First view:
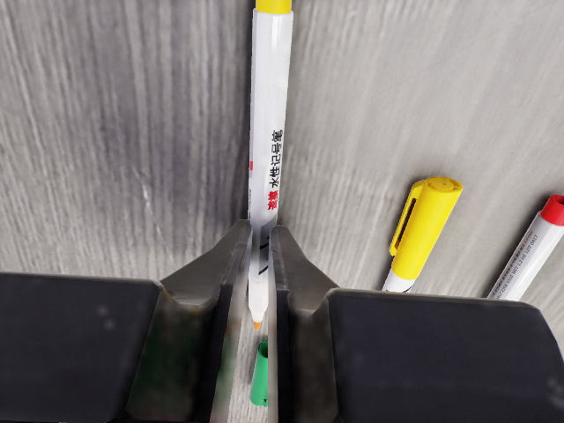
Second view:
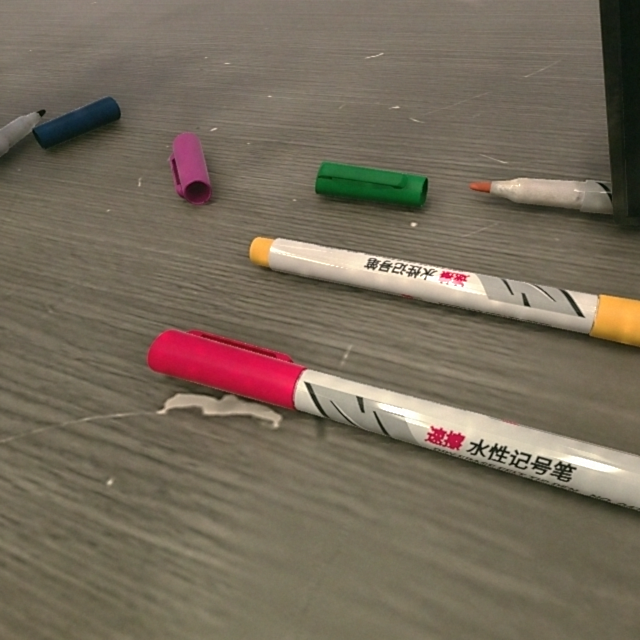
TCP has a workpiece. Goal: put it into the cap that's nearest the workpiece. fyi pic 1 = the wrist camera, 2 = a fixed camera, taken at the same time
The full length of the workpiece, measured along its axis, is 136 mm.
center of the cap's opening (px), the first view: x=269, y=349
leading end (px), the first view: x=256, y=329
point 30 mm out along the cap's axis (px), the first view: x=277, y=305
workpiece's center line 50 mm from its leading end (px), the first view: x=261, y=244
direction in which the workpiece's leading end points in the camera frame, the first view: [-0.07, 0.80, 0.60]
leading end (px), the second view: x=469, y=186
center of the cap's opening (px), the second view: x=424, y=192
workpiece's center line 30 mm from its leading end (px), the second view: x=562, y=193
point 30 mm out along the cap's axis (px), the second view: x=513, y=204
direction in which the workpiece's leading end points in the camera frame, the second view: [-0.93, -0.17, 0.32]
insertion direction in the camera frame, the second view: [-0.91, -0.22, 0.35]
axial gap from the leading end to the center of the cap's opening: 14 mm
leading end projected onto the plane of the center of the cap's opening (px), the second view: x=430, y=181
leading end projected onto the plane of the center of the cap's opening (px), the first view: x=254, y=348

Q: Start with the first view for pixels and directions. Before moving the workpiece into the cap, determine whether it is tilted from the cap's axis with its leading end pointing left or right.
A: right

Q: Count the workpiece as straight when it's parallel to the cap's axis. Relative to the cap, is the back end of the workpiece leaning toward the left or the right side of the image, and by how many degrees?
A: Toward the left side, 4 degrees

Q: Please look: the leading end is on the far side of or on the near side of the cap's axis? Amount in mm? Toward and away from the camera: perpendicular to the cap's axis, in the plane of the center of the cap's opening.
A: near side, 1 mm

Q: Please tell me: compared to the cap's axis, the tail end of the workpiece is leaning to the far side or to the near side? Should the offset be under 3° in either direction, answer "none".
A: none

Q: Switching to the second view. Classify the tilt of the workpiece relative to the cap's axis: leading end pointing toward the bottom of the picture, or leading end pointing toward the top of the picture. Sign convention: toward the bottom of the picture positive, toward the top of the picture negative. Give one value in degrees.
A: 3

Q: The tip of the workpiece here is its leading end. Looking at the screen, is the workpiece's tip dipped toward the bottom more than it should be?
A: Yes
